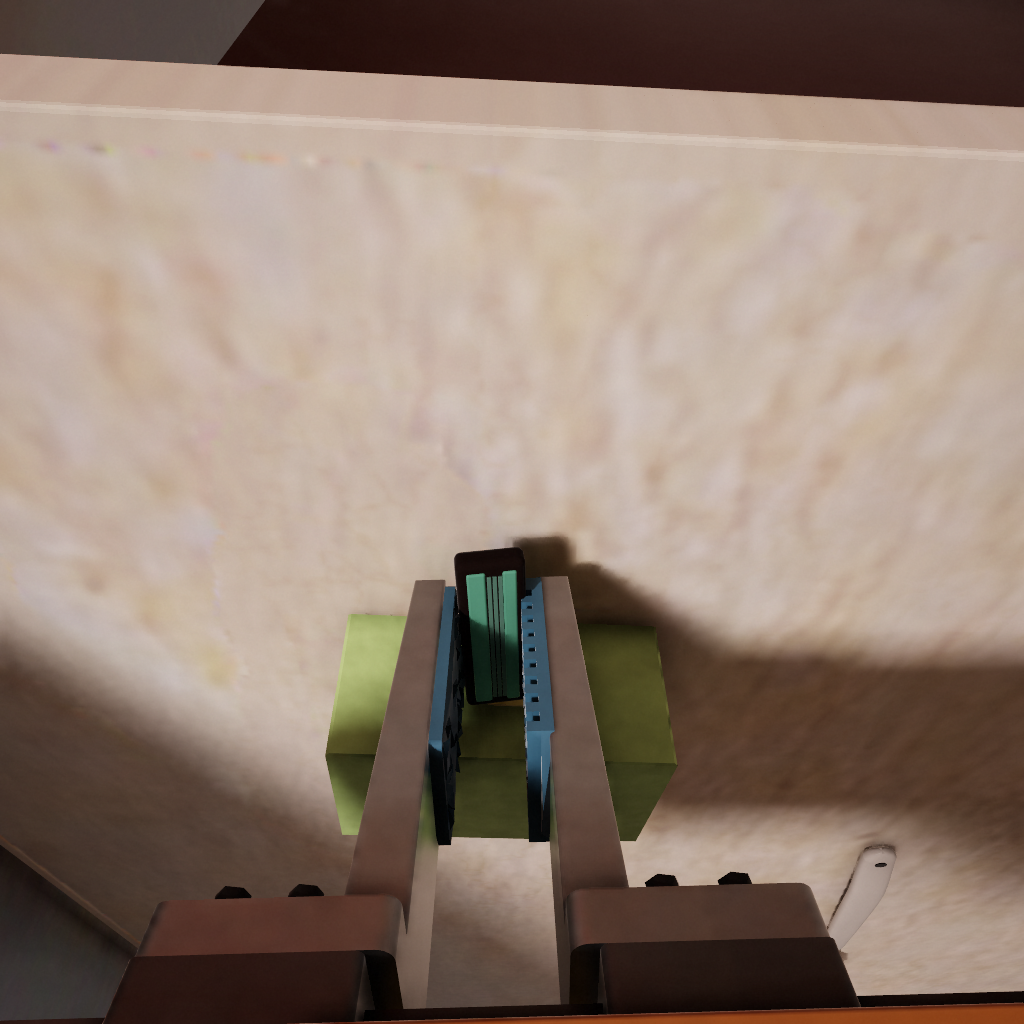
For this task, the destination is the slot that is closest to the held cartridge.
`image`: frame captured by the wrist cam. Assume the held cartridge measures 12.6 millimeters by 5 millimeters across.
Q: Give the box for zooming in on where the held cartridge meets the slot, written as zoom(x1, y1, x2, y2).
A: zoom(370, 580, 610, 820)
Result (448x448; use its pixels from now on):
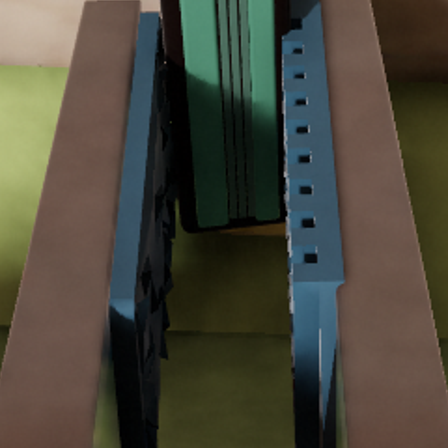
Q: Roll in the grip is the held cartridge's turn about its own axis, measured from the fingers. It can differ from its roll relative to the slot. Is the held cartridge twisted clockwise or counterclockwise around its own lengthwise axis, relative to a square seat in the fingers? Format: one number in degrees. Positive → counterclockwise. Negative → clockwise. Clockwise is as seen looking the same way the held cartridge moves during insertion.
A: 6
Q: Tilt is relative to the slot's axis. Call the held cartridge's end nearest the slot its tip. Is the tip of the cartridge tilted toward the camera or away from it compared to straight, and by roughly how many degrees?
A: Toward the camera, 7°
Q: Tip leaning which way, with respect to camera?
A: Toward the camera.
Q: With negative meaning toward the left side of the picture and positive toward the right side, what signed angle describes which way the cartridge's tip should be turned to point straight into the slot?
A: -7°
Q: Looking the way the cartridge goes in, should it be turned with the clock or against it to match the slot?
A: With it
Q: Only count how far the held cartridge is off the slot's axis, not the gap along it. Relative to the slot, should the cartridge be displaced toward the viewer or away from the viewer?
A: Away from the viewer
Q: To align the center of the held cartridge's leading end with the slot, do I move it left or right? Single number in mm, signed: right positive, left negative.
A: 3.4
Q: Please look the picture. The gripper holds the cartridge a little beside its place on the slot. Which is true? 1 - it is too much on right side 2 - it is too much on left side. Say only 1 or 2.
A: 2
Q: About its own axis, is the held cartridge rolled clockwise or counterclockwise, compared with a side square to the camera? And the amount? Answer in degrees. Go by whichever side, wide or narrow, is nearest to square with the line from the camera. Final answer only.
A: counterclockwise, 4 deg
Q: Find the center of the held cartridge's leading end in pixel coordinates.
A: (236, 216)
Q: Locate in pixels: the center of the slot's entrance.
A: (267, 209)
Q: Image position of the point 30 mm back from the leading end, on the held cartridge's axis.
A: (226, 28)
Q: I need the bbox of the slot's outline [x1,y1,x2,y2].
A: [208, 185, 325, 234]
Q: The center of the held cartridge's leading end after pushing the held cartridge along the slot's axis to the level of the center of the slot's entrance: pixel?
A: (234, 231)
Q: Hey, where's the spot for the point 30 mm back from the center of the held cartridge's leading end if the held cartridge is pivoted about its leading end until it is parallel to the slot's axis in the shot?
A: (257, 61)
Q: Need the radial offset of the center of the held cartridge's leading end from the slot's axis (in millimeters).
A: 4.8 mm
